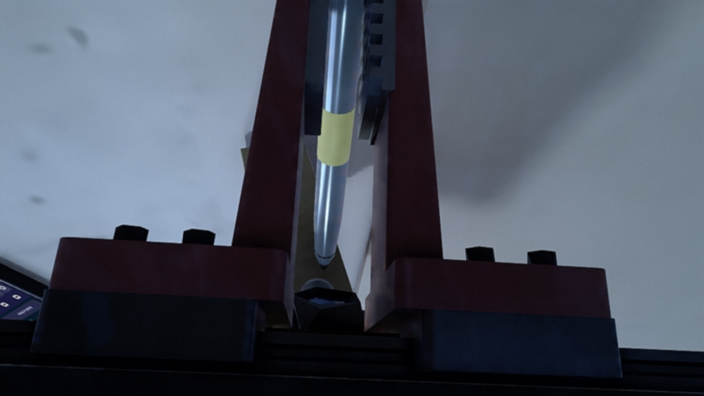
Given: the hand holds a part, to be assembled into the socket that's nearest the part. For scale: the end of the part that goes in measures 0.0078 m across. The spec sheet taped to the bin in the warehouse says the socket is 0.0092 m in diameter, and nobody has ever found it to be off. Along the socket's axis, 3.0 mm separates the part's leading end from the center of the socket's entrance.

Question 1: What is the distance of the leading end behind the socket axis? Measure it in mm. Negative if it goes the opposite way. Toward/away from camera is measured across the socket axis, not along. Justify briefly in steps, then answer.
Leading end at (323, 267), socket at (317, 292)
Gap along the axis ≈ 3.0 mm
Pushed straight in, it lands at (323, 272)
Its miss has a component of 19.4 px away from the viewer
Scale that way ≈ 2.44 px/mm
Offset = 19.4 / 2.44 = 8.0 mm
Final answer: 8.0
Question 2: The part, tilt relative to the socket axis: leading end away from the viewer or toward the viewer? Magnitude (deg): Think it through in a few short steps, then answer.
If it were straight, the part would be seen about 37° from end-on
It's seen about 36° from end-on
Its rear end leans 37 - 36 = 1° toward the viewer, so its leading end points away from the viewer
Final answer: away, 1°
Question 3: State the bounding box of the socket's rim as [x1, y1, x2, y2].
[303, 280, 331, 304]
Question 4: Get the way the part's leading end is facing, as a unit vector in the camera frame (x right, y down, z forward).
[-0.09, 0.68, 0.72]
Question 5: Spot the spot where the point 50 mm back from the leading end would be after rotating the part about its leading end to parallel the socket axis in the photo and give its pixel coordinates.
(323, 156)
